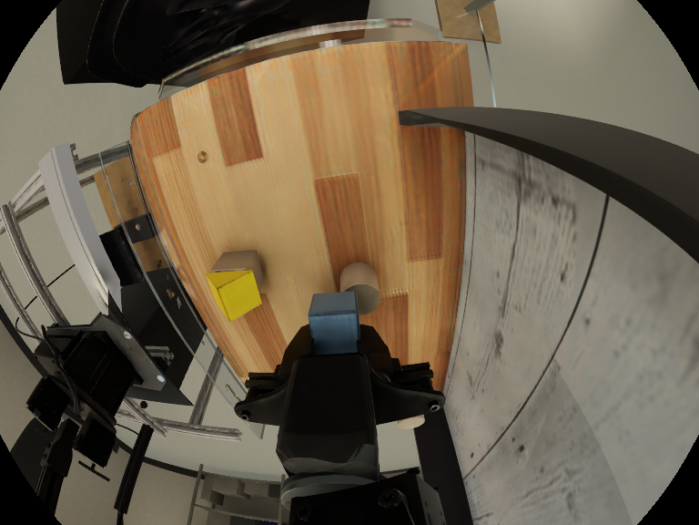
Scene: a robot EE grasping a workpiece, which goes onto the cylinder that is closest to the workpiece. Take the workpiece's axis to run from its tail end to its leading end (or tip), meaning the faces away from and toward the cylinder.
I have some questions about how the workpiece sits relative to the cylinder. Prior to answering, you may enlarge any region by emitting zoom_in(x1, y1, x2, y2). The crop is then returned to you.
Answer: zoom_in(270, 230, 430, 390)
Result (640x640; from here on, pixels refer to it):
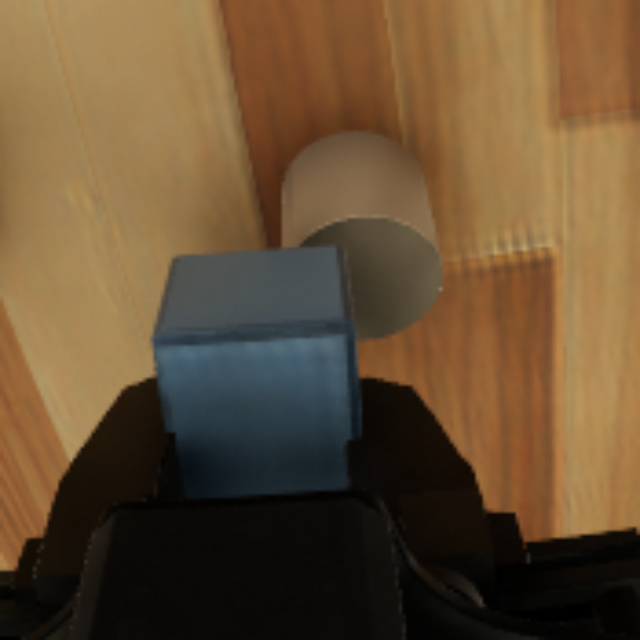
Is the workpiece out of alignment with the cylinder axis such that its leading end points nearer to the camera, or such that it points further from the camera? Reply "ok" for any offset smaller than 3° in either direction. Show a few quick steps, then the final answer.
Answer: If it were straight, the workpiece would be seen about 45° from end-on
It's seen about 32° from end-on
Its tail end leans 45 - 32 = 13° nearer to the camera, so its leading end points further from the camera
So: Further
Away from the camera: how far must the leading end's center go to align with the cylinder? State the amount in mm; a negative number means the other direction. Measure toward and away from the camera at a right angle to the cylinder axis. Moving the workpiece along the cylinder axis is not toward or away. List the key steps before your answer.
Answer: Leading end at (273, 407), cylinder at (363, 282)
Gap along the axis ≈ 17.5 mm
Pushed straight on, it lands at (273, 340)
Its miss has a component of 53.2 px further from the camera
Scale that way ≈ 4.24 px/mm
Offset = 53.2 / 4.24 = 12.5 mm
So: -12.5
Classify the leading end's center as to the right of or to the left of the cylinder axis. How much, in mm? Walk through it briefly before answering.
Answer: Leading end at (273, 407), cylinder at (363, 282)
Gap along the axis ≈ 17.5 mm
Pushed straight on, it lands at (273, 340)
Its miss has a component of 93.3 px to the left
Scale that way ≈ 5.58 px/mm
Offset = 93.3 / 5.58 = 16.7 mm
So: Left, 16.7 mm
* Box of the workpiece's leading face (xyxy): [169, 240, 364, 546]
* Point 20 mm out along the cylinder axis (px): (372, 358)
